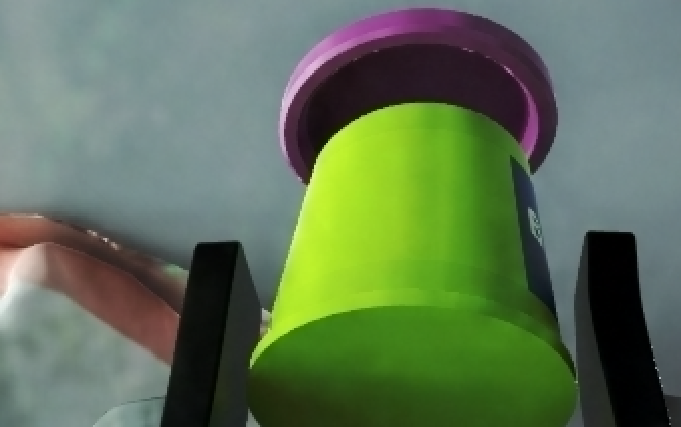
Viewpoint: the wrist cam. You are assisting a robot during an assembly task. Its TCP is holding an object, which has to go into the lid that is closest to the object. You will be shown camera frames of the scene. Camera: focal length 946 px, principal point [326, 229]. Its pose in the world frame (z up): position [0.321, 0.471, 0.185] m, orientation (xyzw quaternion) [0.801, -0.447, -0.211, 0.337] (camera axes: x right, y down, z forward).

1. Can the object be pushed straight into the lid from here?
Yes. It's lined up and straight, so slide it straight in.
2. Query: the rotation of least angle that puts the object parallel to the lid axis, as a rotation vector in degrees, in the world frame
[2, 1, 0]
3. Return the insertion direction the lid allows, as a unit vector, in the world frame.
[0.00, 0.00, -1.00]
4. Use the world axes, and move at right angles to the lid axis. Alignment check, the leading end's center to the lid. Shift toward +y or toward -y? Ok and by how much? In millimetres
0.4 mm +y
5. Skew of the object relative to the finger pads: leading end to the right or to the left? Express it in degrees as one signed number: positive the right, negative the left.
0
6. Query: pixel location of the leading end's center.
[420, 177]
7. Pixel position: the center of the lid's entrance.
[417, 136]
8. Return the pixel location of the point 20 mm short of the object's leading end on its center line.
[420, 262]
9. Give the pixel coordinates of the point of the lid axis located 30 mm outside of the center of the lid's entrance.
[422, 258]
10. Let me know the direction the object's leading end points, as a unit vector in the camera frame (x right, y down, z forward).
[0.07, -0.73, 0.68]
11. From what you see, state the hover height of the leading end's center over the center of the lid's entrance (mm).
10.6
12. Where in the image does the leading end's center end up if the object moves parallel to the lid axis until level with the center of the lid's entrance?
[418, 137]
